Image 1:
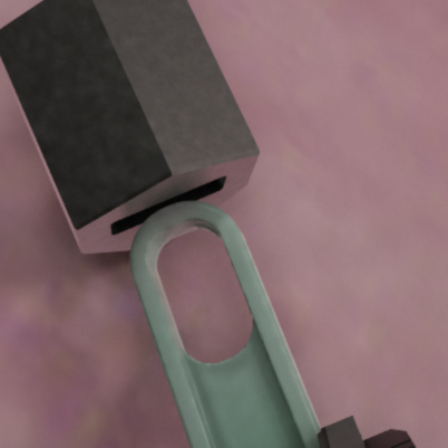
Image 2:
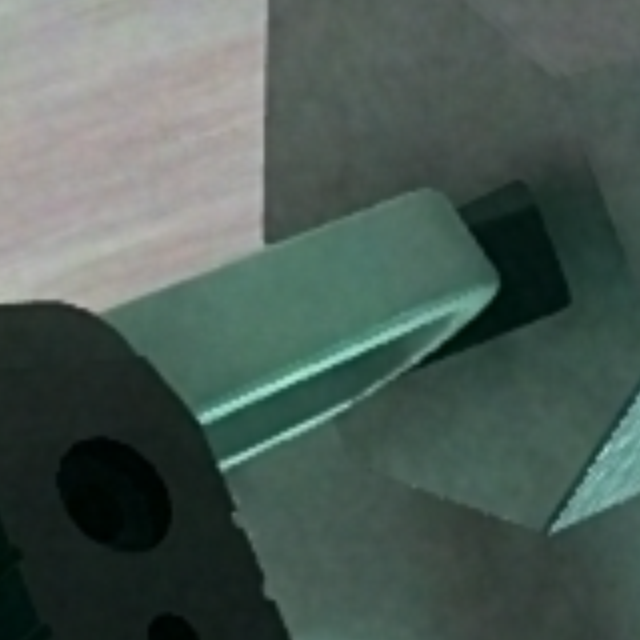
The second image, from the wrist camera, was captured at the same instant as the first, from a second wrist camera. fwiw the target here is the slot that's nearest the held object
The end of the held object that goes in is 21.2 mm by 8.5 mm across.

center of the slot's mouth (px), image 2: (445, 286)
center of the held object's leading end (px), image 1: (171, 210)
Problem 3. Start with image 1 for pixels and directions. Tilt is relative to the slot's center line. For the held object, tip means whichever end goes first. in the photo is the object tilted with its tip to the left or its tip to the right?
right
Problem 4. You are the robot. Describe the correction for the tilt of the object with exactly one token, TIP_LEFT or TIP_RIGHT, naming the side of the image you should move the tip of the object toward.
TIP_LEFT
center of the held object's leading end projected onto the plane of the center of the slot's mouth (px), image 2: (439, 278)
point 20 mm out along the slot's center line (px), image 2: (254, 350)
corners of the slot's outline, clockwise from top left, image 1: (110, 223), (227, 174), (222, 189), (112, 236)
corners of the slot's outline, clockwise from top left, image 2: (328, 270), (525, 175), (576, 305), (373, 387)
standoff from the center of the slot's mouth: 1 mm
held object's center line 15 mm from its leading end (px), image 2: (307, 336)
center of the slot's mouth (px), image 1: (168, 205)
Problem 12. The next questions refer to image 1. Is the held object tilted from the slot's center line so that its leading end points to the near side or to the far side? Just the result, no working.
far side
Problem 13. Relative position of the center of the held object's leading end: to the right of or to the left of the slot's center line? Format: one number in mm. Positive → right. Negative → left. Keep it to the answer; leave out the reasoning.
0
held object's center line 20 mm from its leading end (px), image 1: (209, 311)
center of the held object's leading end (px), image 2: (433, 280)
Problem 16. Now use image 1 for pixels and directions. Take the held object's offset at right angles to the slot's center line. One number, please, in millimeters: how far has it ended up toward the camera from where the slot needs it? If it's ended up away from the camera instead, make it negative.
-1 mm
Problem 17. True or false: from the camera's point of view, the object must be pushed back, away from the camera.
False
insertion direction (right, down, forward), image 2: [0.74, -0.26, 0.62]
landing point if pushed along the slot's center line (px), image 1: (169, 206)
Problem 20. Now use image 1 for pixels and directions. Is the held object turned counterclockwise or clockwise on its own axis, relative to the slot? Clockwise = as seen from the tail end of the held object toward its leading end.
counterclockwise
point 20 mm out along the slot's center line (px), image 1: (214, 305)
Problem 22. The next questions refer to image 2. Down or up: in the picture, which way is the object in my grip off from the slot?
up
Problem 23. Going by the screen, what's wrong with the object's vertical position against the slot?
It's high
